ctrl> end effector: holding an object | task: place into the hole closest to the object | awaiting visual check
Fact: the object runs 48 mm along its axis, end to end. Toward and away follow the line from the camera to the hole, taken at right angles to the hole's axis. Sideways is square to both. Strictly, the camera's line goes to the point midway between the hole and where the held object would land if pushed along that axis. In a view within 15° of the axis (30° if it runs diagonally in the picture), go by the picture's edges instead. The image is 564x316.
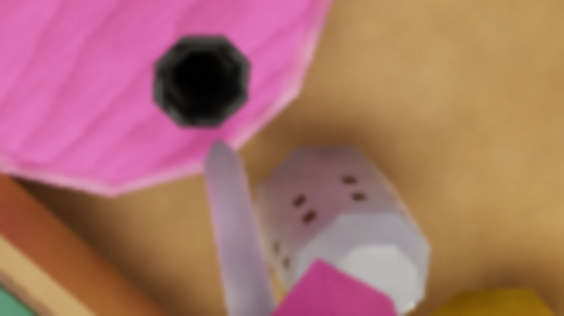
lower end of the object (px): (219, 146)
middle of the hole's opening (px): (202, 82)
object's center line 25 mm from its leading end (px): (247, 283)
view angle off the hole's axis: 21 degrees
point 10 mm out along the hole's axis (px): (220, 116)
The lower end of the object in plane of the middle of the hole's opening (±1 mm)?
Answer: yes
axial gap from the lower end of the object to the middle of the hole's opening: 0.4 mm
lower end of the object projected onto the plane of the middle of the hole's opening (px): (218, 144)
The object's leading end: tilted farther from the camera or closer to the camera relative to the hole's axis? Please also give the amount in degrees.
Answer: closer, 3 degrees
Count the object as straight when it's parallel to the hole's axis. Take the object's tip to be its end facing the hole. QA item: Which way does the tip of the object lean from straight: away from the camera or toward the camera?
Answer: The tip leans 3° toward the camera.
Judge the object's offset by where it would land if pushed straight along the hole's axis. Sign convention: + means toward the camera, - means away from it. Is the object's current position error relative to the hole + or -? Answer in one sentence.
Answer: The error is -.
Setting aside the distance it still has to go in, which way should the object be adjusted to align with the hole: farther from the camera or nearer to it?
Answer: Nearer
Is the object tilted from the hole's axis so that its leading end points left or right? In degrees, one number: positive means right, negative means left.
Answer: 7
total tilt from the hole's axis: 7 degrees
